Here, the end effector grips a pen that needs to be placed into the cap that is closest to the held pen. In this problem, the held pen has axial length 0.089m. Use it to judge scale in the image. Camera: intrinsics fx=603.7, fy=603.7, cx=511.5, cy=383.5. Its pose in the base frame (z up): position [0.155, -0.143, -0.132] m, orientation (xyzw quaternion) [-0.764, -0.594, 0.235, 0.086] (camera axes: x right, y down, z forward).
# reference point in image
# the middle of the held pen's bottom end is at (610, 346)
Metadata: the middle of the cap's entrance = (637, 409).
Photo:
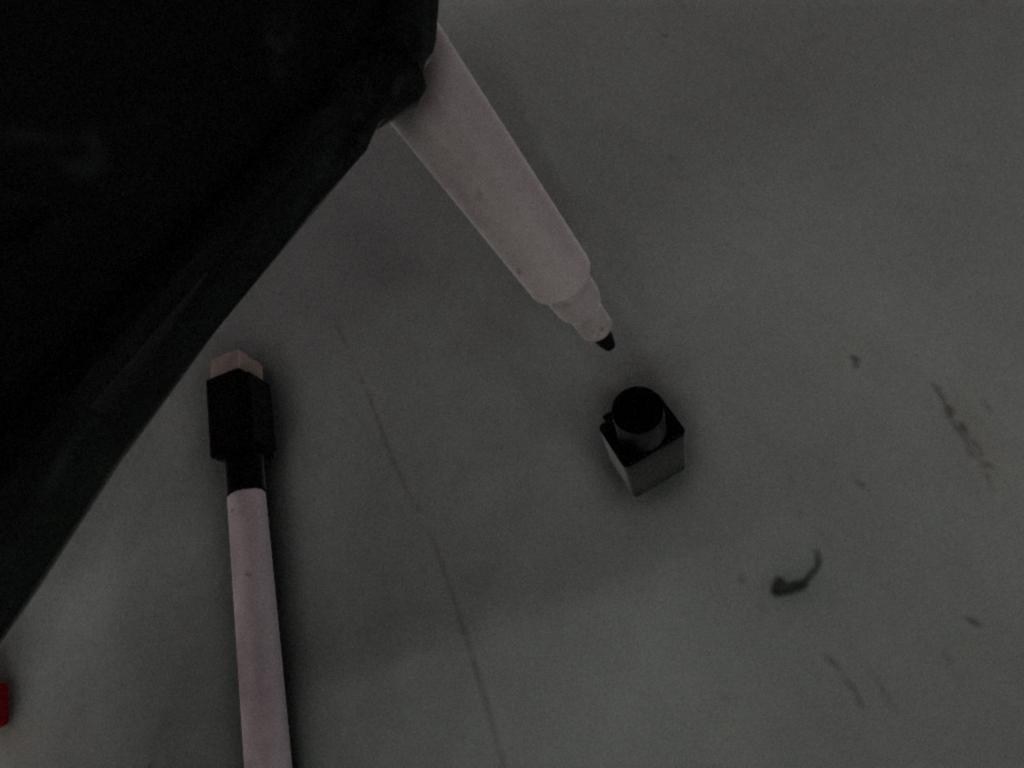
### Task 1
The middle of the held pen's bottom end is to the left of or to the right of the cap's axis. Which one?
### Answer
Left
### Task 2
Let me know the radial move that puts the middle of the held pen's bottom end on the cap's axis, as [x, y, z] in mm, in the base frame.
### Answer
[4.0, 1.8, 0.0]
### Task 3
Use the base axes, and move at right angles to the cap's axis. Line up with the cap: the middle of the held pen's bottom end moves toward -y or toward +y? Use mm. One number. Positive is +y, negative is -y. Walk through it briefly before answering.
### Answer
Move to the right ≈ 2.1 mm, along [0.07, 1.00, 0.00]
Move further from the camera ≈ -3.9 mm, along [-1.00, 0.07, 0.00]
y: 2.1 × 1.0 + -3.9 × 0.07 = 1.8 mm
So: 1.8
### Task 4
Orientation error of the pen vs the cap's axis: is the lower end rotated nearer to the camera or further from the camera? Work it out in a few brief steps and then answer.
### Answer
Lower end at (610, 346)
30 mm back along its center line: (516, 217)
If it were straight, that would be at (579, 223)
The difference has a component of 29.3 px further from the camera
At about 6.64 px/mm, that's 29.3 / 6.64 = 4.4 mm
Its top leans asin(4.4 / 30) = 8° that way, so its lower end points nearer to the camera
So: Nearer
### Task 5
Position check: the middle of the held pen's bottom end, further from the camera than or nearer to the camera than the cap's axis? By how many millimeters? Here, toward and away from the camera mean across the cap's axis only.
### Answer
3.9 mm further
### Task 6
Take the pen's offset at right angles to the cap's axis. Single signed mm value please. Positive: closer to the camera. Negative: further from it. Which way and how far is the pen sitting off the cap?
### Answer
-3.9
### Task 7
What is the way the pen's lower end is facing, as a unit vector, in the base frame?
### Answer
[0.16, 0.23, -0.96]
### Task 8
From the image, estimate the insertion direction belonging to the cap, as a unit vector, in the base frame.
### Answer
[0.00, 0.00, -1.00]
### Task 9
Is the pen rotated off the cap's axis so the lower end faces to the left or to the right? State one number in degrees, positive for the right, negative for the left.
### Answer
14
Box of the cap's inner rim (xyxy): [616, 390, 658, 428]
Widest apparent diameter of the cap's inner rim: 42 px
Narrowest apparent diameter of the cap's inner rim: 38 px
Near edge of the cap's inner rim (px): (641, 428)
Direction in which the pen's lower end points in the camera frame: [0.49, 0.47, 0.73]
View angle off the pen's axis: 40°
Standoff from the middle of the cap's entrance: 18.0 mm
